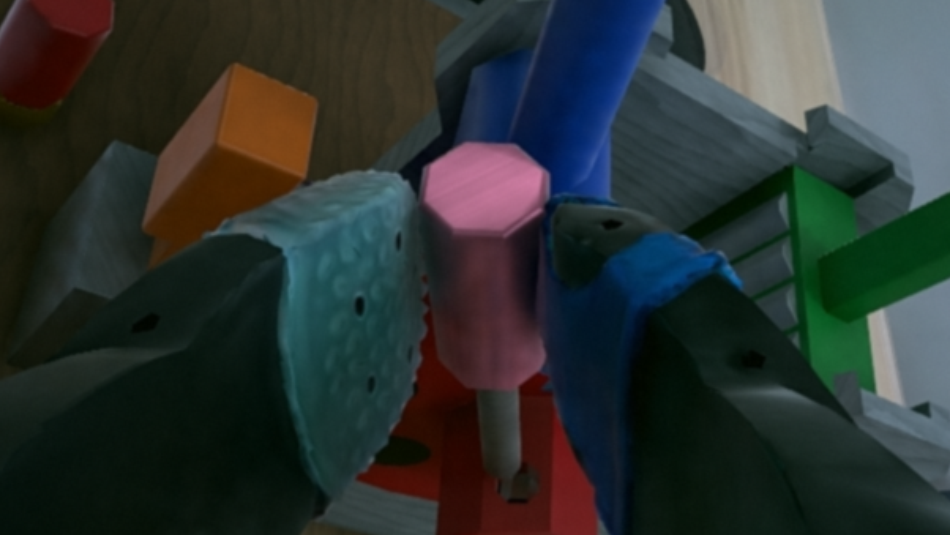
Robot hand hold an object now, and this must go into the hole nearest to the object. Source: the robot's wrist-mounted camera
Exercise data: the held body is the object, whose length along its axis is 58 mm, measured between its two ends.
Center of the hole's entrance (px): (517, 482)
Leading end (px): (502, 468)
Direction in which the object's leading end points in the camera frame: [-0.01, 0.59, 0.81]
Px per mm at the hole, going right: 7.5
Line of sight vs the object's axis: 27°
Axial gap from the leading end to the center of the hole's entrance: 1 mm
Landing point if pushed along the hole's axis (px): (502, 471)
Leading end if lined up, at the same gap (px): (517, 479)
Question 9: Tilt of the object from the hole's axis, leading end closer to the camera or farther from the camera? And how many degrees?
6° closer
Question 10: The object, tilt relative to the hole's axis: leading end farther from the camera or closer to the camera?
Closer
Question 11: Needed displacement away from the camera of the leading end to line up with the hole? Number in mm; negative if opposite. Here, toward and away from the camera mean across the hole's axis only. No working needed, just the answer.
-2
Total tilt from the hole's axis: 6°
